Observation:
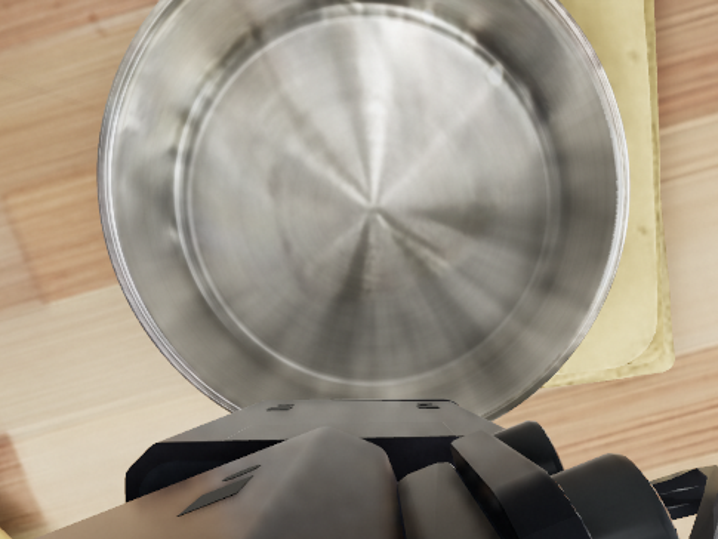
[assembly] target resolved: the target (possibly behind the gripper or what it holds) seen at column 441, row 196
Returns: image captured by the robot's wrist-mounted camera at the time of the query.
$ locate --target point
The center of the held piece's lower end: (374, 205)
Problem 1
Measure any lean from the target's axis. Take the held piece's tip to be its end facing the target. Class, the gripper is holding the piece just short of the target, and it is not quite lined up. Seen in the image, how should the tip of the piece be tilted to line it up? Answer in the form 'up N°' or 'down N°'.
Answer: up 6°
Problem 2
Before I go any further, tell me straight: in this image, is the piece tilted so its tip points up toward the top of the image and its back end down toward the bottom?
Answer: No
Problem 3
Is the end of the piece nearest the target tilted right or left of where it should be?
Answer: left
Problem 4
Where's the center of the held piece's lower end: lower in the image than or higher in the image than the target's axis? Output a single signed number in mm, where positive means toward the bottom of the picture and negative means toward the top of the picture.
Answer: 2
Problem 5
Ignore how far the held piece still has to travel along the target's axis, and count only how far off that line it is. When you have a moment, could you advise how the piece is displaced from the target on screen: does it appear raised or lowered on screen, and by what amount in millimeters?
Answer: Lowered, 2 mm
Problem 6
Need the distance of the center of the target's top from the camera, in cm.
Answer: 18.1 cm
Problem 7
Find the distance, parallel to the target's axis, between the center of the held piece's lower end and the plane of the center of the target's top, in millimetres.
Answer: Hard to tell when looking along the axis: probably 11 to 30 mm. A side view would settle it.
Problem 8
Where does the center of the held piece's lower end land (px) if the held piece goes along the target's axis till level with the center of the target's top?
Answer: (378, 202)
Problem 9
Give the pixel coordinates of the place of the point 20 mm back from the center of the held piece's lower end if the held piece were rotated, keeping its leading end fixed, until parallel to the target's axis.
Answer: (366, 210)
